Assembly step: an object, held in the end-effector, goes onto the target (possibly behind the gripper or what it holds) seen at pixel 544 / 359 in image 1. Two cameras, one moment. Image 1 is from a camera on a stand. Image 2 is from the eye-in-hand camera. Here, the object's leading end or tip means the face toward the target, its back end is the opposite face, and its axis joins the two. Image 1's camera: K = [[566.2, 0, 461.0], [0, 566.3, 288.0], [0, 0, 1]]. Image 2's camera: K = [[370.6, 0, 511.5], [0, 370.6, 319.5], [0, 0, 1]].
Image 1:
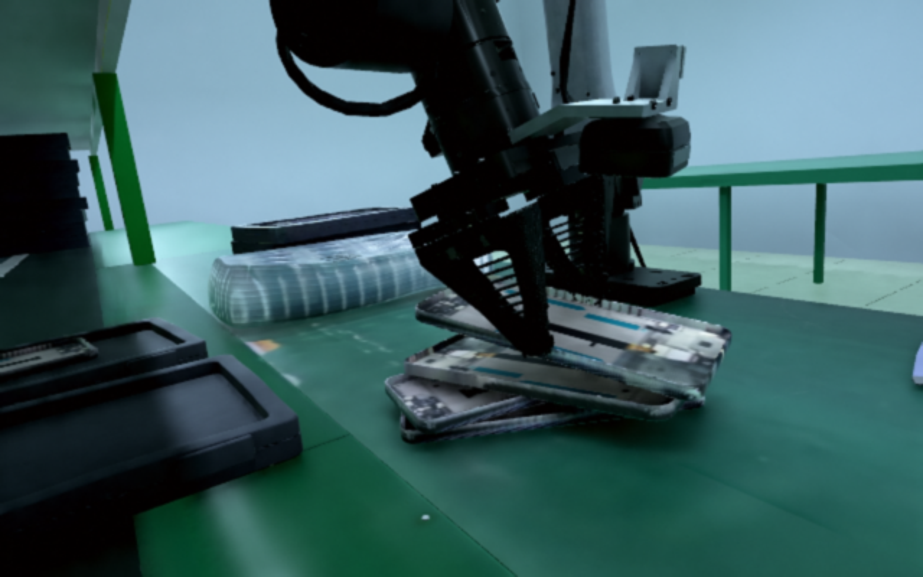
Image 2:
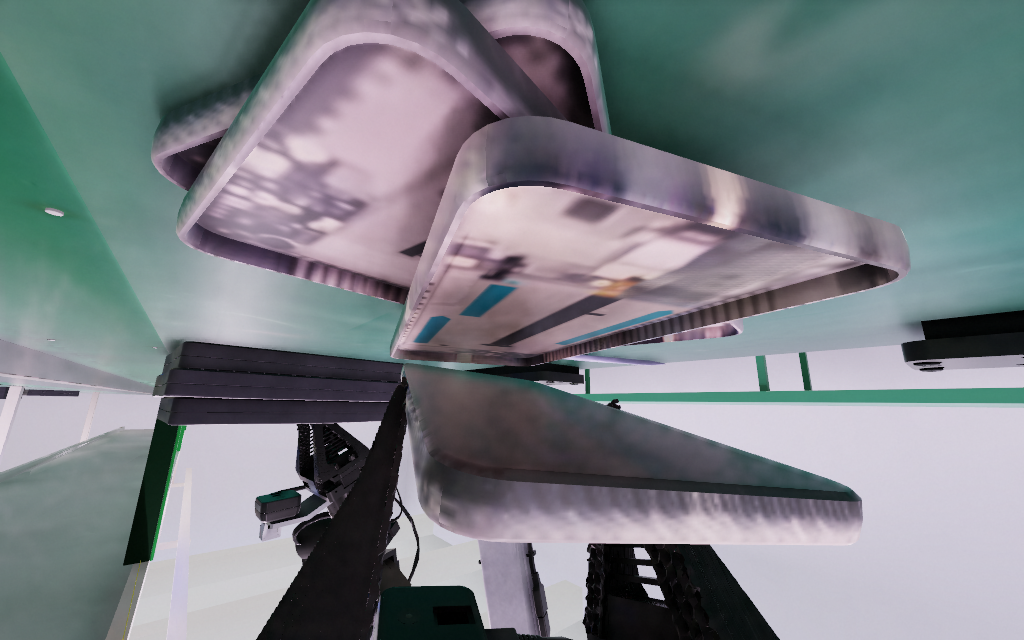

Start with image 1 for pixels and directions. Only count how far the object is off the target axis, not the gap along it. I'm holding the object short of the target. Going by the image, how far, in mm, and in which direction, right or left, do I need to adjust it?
12 mm, left
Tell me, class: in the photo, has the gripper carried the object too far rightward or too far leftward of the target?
It has carried it too far rightward.
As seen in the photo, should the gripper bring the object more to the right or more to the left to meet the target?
It should bring it more to the left.
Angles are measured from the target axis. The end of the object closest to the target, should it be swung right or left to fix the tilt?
It should be swung right.
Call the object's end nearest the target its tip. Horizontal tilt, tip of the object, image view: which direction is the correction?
Right
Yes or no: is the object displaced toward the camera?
Yes
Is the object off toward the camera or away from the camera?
toward the camera
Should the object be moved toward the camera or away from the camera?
away from the camera
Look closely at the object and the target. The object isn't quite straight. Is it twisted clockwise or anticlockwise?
anticlockwise
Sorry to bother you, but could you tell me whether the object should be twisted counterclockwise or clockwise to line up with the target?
Clockwise
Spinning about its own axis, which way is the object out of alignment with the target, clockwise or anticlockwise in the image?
It's out anticlockwise.
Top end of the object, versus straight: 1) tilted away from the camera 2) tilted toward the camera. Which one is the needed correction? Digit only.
1
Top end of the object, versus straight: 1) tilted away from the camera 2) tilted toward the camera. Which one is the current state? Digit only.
2
